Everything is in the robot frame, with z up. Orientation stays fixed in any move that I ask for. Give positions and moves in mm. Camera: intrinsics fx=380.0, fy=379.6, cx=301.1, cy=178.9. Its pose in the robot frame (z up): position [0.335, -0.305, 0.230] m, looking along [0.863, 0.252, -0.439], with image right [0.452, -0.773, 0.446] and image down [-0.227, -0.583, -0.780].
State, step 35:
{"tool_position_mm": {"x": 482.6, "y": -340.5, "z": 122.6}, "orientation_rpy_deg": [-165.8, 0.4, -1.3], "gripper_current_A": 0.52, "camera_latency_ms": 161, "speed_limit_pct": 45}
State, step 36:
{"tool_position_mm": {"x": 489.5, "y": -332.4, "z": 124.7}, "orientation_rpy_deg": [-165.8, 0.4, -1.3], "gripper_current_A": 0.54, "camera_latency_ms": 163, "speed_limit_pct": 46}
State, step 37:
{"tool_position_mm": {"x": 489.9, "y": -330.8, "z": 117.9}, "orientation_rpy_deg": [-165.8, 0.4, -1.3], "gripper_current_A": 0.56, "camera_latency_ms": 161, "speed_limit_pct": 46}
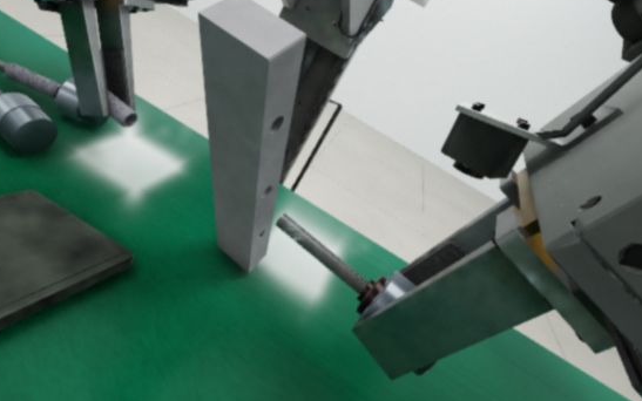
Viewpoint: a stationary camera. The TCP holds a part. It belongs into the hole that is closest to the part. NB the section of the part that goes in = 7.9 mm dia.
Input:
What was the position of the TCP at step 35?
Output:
{"x": 482.6, "y": -340.5, "z": 122.6}

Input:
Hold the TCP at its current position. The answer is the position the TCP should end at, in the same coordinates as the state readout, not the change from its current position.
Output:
{"x": 489.9, "y": -330.8, "z": 117.9}
